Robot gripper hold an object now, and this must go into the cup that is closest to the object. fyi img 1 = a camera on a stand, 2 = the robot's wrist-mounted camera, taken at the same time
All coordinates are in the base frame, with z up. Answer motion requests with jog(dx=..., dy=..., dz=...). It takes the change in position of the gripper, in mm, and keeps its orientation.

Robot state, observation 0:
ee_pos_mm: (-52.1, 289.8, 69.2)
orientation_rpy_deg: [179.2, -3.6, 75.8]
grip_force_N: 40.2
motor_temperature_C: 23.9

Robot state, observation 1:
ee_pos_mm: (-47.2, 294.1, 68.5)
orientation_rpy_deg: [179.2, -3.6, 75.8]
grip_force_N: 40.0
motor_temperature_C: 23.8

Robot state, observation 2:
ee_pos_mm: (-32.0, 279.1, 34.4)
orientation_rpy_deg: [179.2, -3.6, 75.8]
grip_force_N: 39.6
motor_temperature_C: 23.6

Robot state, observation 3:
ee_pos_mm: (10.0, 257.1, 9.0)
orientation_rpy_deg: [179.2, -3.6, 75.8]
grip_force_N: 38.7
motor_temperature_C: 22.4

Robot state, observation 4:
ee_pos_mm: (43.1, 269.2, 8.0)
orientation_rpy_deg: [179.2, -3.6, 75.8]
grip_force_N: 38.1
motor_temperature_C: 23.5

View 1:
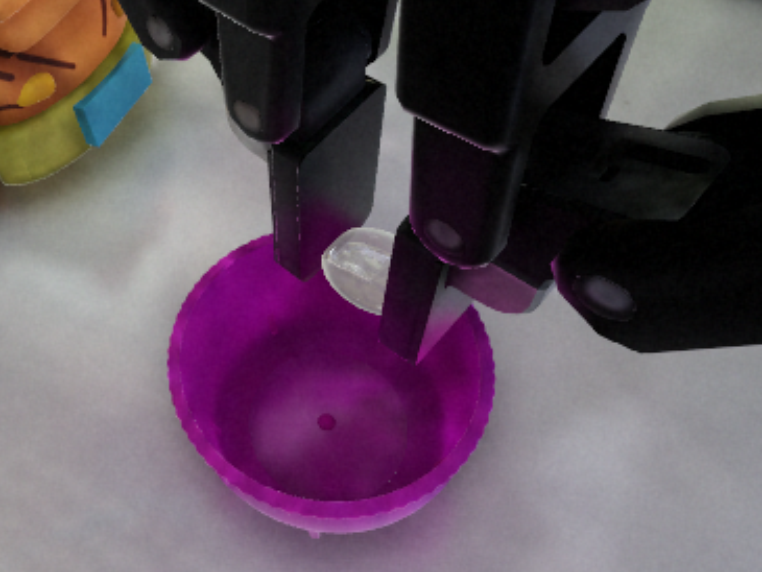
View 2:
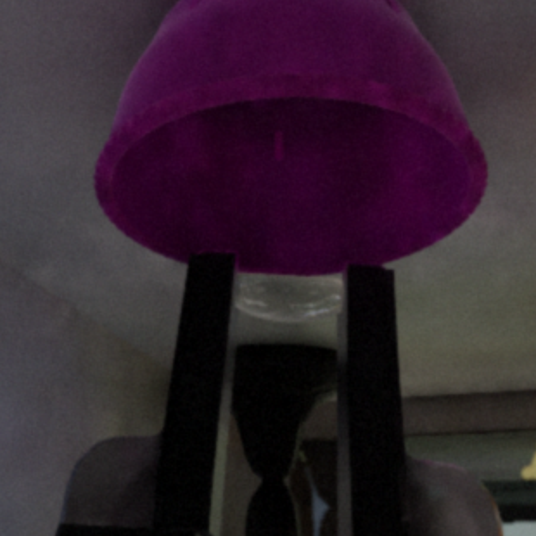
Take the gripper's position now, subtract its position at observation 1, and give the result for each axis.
(90.3, -24.9, -60.5)

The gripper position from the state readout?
(43.1, 269.2, 8.0)

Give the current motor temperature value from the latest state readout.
23.5 C

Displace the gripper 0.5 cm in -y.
jog(dx=0.0, dy=-5.0, dz=0.0)
